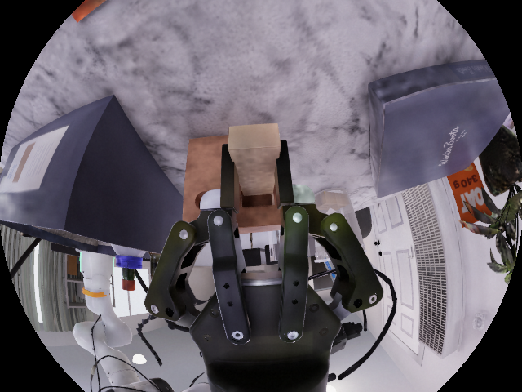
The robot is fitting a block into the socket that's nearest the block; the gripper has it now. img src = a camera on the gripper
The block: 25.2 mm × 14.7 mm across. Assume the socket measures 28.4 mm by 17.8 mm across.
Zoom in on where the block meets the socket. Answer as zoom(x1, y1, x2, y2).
zoom(190, 90, 320, 220)
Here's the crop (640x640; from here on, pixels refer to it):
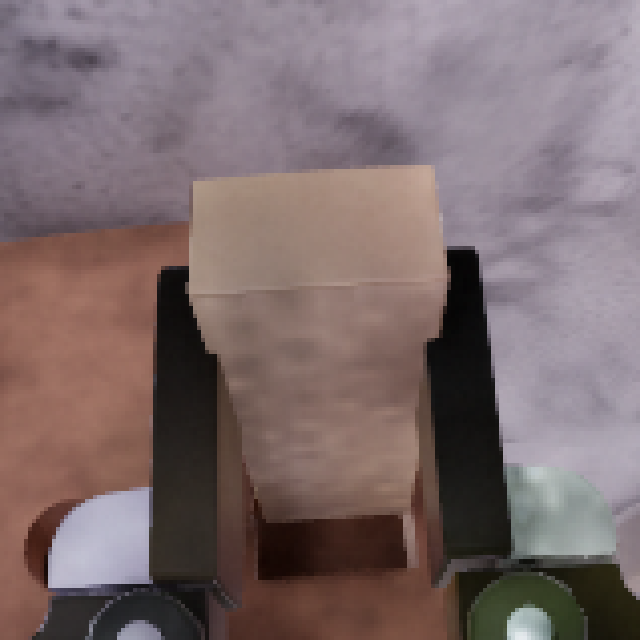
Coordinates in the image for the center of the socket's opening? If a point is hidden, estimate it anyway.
(333, 526)
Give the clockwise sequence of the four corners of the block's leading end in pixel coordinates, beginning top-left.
(261, 445), (402, 436), (409, 514), (264, 524)
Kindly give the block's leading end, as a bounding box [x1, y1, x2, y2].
[261, 436, 409, 524]
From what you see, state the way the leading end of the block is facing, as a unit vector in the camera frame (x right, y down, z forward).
[0.01, 0.29, 0.96]
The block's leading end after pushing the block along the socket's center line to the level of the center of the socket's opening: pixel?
(334, 487)
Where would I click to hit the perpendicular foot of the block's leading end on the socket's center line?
(334, 518)
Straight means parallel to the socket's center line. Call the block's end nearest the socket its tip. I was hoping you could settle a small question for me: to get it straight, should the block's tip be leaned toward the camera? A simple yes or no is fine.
Yes
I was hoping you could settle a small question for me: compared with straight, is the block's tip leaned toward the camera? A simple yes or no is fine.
No
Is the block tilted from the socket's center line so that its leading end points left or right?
right
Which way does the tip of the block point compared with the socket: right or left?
Right
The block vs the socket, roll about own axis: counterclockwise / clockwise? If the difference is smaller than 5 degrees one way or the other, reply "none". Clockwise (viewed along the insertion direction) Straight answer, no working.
none
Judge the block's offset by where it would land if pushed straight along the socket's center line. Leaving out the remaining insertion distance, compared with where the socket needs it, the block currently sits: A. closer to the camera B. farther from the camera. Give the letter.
B
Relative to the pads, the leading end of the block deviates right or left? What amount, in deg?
0 degrees
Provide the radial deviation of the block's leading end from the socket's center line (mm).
7.4
